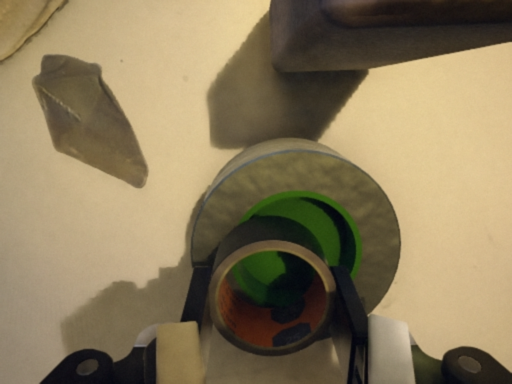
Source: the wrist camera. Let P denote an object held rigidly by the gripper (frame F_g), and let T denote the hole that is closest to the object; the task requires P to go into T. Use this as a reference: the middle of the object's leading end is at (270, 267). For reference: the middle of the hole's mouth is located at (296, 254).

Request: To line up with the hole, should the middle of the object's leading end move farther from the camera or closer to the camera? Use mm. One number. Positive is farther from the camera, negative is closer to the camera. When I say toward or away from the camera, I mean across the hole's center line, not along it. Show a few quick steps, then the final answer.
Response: Leading end at (270, 267), hole at (296, 254)
Gap along the axis ≈ 3.1 mm
Pushed straight in, it lands at (269, 264)
Its miss has a component of 4.8 px farther from the camera
Scale that way ≈ 2.16 px/mm
Offset = 4.8 / 2.16 = 2.2 mm
So: -2.2

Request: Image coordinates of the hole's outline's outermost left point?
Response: (236, 265)

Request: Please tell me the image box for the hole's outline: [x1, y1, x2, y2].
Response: [236, 196, 355, 307]

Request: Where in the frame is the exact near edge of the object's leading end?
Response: (259, 216)

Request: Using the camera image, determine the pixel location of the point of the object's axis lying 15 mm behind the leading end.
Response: (271, 285)

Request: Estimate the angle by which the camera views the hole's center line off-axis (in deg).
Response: 26

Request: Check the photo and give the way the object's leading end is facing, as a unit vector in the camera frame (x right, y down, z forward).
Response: [0.00, -0.26, 0.96]

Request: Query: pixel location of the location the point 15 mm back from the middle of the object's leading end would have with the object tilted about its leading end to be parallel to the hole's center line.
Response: (272, 285)

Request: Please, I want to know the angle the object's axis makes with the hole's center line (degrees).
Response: 1
